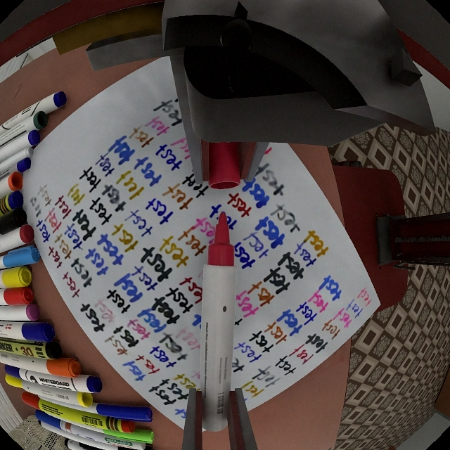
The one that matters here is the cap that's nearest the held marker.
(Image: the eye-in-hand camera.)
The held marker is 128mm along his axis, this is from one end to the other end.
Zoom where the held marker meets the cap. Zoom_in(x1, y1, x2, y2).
zoom_in(170, 170, 280, 280)
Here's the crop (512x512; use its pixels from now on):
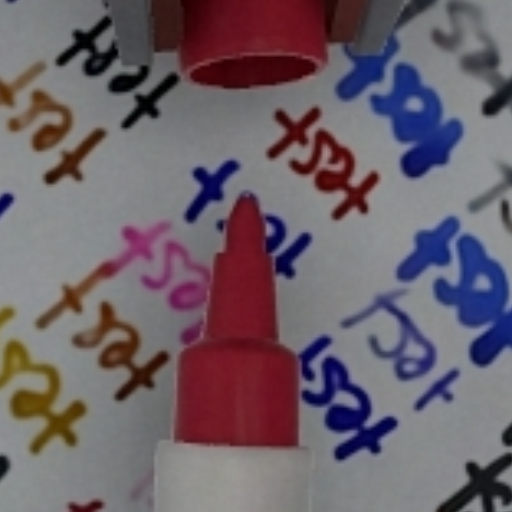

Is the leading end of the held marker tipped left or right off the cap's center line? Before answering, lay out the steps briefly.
Leading end at [247, 194]
30 mm back along its center line: [233, 474]
If it were straight, that would be at [267, 470]
The difference has a component of 32.8 px left
At about 9.39 px/mm, that's 32.8 / 9.39 = 3.5 mm
Its back end leans asin(3.5 / 30) = 7° that way, so its leading end points right
So: right

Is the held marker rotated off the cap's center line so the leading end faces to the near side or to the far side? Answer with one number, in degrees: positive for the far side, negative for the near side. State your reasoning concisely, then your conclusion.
If it were straight, the held marker would be seen about 83° from end-on
It's seen about 77° from end-on
Its back end leans 83 - 77 = 6° to the near side, so its leading end points to the far side
So: +6

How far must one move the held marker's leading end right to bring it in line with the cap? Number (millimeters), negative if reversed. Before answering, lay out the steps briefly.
Leading end at [247, 194], cap at [253, 72]
Gap along the axis ≈ 13.1 mm
Pushed straight in, it lands at [238, 76]
Its miss has a component of 15.3 px left
Scale that way ≈ 9.14 px/mm
Offset = 15.3 / 9.14 = 1.7 mm
So: +1.7
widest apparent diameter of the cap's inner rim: 129 px
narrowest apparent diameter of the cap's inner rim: 31 px
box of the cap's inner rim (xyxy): [189, 54, 317, 87]
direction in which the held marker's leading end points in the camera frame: [0.05, -0.99, 0.16]
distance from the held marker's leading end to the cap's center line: 2.2 mm
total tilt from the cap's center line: 9°
